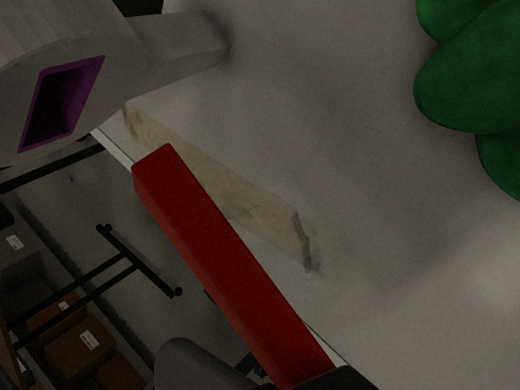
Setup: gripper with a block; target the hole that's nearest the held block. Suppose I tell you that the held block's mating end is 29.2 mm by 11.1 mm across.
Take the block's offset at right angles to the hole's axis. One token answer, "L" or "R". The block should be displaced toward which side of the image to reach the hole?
L
